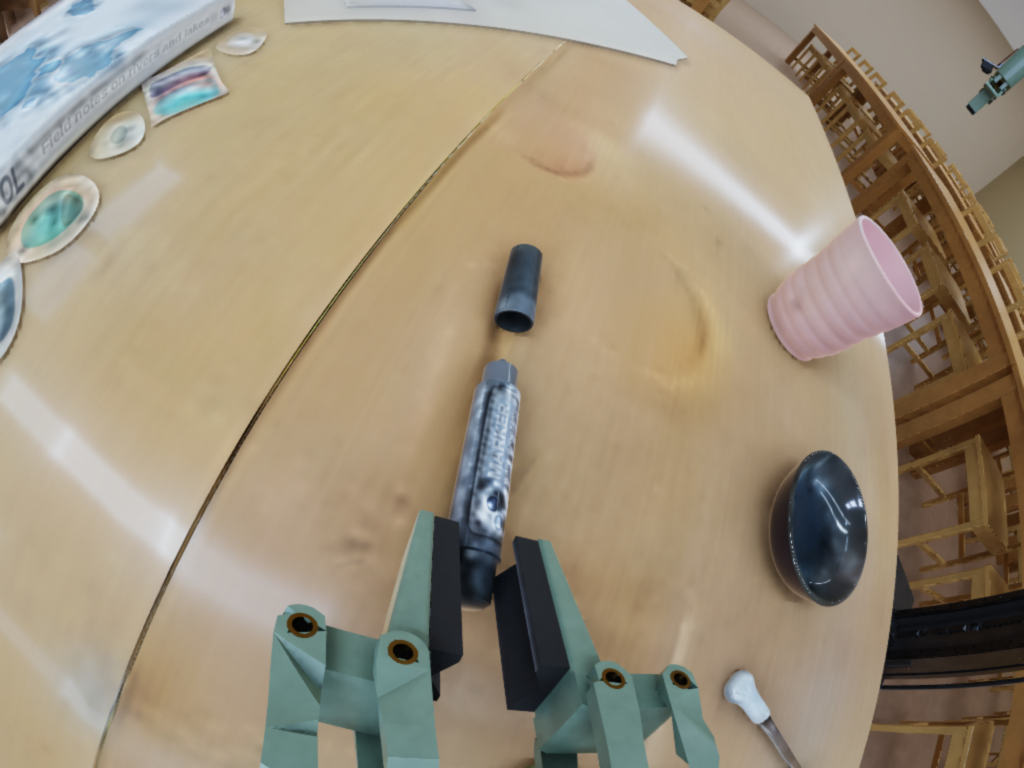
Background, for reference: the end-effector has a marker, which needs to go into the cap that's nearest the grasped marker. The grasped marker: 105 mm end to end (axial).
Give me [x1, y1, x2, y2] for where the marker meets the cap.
[350, 250, 590, 490]
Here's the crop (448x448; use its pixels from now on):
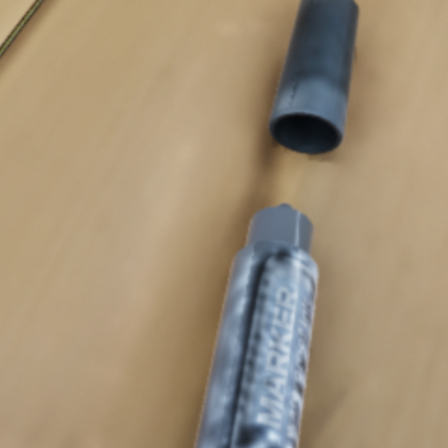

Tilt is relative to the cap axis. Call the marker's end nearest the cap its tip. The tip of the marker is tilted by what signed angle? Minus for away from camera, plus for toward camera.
-14.6°

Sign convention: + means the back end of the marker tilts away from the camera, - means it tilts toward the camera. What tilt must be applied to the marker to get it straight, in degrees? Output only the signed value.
+14.6

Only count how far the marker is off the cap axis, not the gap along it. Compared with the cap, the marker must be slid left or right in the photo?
Right

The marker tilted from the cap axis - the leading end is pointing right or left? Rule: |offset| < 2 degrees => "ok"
ok

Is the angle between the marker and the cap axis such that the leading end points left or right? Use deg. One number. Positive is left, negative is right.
1.1

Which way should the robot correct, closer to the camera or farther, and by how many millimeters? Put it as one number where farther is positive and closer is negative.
+2 mm

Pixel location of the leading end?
(285, 205)

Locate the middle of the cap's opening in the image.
(305, 134)

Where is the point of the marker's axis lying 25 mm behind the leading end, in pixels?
(271, 289)

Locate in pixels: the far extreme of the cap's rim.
(302, 151)

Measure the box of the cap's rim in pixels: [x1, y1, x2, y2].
[273, 114, 337, 152]

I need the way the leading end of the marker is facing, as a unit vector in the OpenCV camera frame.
[0.10, -0.75, 0.65]

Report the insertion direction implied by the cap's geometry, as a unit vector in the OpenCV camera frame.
[0.15, -0.88, 0.44]

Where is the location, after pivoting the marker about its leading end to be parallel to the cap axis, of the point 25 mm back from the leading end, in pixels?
(266, 303)

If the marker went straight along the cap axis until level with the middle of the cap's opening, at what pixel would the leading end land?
(300, 128)

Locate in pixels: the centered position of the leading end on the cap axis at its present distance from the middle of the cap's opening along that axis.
(291, 210)
